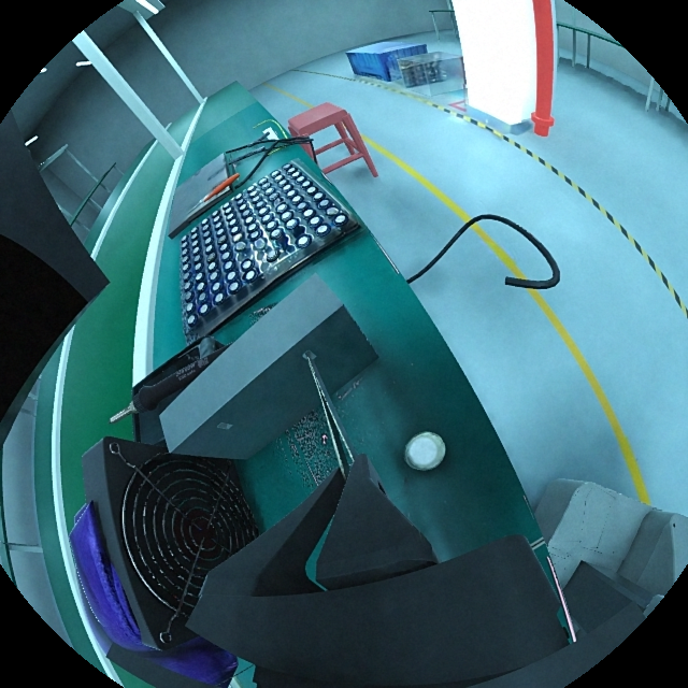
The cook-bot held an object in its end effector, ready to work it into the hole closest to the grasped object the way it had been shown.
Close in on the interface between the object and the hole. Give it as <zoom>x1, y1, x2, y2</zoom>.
<zoom>250, 310, 360, 420</zoom>
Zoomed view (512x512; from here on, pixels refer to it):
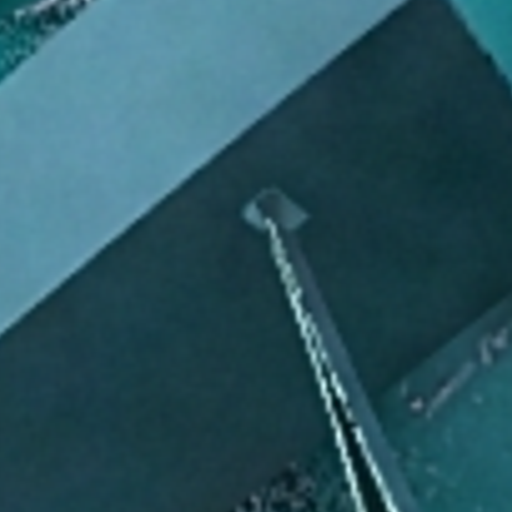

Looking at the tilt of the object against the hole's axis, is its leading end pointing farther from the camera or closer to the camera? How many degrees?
2° closer

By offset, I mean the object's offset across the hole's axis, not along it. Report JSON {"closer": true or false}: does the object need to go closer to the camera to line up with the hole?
{"closer": false}

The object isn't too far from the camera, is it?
No, it isn't.

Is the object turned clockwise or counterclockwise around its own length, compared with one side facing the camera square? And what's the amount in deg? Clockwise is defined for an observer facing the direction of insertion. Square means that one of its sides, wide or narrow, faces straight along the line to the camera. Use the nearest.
Unclear from this view: probably between 2° counterclockwise and 41° counterclockwise. I'd look again from closer, or from another side.

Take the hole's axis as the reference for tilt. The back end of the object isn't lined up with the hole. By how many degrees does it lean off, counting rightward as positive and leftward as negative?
-12°

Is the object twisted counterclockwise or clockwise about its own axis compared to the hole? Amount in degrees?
Unclear from this view: somewhere between 25° clockwise and 14° counterclockwise. A closer look or another angle would help.

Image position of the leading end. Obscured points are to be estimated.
(278, 228)

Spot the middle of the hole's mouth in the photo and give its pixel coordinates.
(274, 215)

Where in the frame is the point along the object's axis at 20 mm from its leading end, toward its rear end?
(338, 388)

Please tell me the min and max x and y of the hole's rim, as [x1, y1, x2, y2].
[246, 190, 304, 237]

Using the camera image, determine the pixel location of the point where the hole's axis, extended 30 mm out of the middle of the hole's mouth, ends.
(412, 416)

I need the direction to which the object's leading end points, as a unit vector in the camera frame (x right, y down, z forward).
[-0.36, -0.80, 0.47]

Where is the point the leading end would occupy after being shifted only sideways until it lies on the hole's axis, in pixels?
(294, 245)

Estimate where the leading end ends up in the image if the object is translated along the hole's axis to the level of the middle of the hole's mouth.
(257, 198)

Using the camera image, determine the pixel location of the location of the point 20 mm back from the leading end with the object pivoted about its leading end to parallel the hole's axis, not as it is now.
(372, 366)
